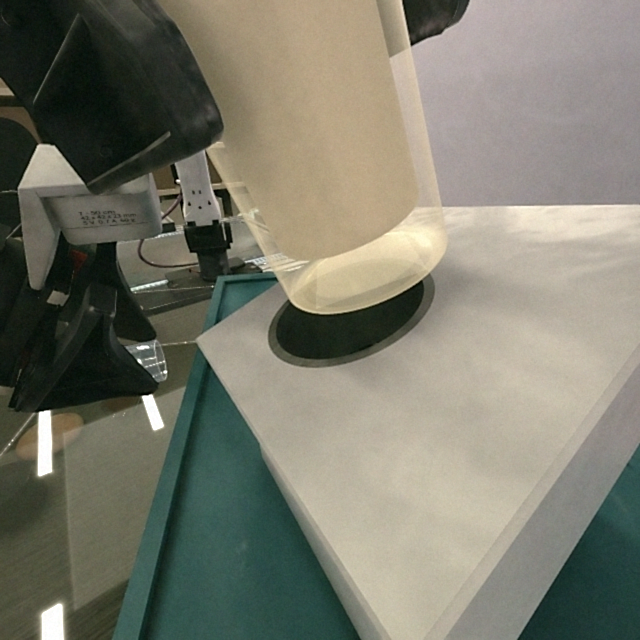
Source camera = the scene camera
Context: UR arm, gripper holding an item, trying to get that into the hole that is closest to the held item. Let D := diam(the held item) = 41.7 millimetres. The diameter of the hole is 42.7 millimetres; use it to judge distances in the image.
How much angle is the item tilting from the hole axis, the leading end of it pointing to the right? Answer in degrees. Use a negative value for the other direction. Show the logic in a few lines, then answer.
Leading end at (362, 265)
30 mm back along its center line: (316, 142)
If it were straight, that would be at (319, 141)
The difference has a component of 2.6 px to the left
At about 4.93 px/mm, that's 2.6 / 4.93 = 0.5 mm
Its tail end leans asin(0.5 / 30) = 1° that way, so its leading end points to the right
=> 1
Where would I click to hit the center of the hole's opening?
(344, 303)
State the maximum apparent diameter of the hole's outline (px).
157
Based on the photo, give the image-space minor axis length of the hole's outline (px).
82
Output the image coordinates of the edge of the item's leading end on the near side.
(383, 305)
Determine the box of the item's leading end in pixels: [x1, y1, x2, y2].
[290, 225, 448, 317]
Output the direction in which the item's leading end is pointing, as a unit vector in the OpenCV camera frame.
[0.39, 0.76, 0.52]
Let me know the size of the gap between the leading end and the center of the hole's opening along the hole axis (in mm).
9.1
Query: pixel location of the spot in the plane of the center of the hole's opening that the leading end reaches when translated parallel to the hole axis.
(372, 294)
